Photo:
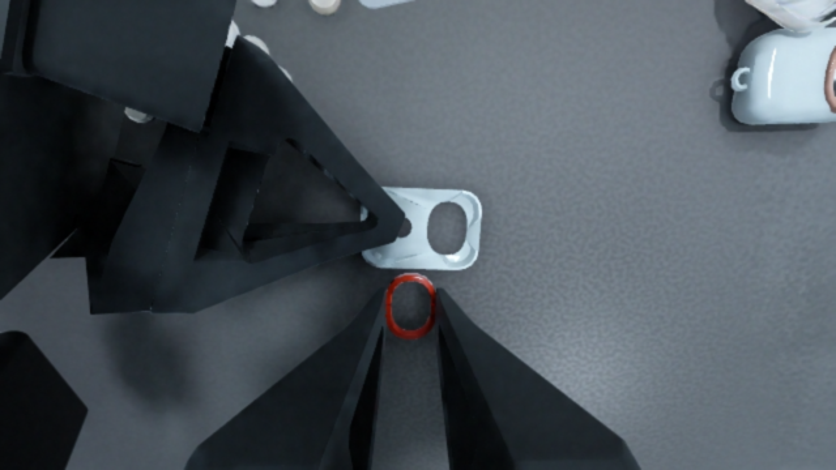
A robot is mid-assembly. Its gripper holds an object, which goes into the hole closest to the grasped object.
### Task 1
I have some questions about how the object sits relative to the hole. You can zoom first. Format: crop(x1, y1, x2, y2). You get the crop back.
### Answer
crop(240, 100, 610, 470)
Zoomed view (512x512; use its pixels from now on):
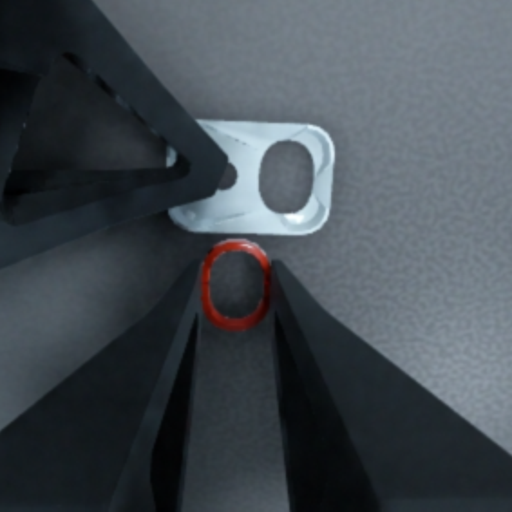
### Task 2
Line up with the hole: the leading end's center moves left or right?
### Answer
Right
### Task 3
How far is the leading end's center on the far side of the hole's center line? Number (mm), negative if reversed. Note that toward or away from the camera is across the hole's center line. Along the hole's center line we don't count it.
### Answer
+30.6
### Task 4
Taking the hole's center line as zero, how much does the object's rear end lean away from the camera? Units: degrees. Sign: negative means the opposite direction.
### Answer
-1
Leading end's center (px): (236, 282)
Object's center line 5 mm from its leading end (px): (236, 289)
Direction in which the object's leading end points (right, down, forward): [-0.04, -0.15, 0.99]
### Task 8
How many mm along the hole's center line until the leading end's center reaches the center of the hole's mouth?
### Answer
Hard to tell when looking along the axis: probably 6 to 19 mm. A side view would help.
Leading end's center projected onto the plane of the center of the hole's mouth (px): (235, 271)
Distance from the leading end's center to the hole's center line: 31.7 mm
